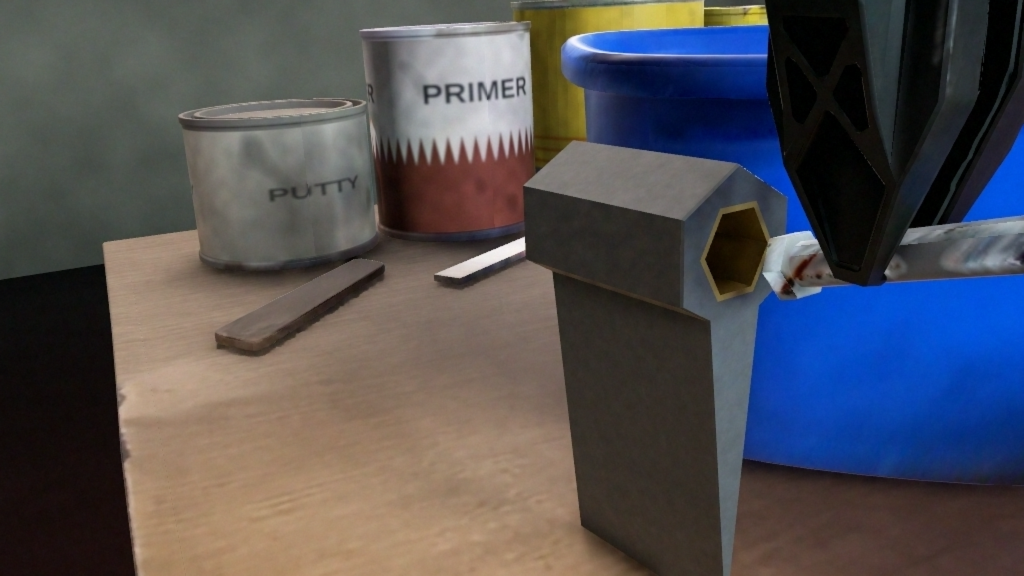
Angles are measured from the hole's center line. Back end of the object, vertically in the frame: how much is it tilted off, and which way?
14°, up

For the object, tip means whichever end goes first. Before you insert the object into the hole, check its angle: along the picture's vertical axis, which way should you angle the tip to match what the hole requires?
Up

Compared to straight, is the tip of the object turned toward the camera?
No

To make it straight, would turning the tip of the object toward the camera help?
Yes

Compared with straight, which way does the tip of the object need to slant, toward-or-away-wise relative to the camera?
Toward the camera

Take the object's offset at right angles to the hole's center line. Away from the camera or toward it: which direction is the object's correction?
Toward the camera.

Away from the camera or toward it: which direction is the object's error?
Away from the camera.

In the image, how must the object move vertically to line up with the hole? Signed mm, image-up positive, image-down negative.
+0.6 mm

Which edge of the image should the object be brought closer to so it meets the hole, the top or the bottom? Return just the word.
top
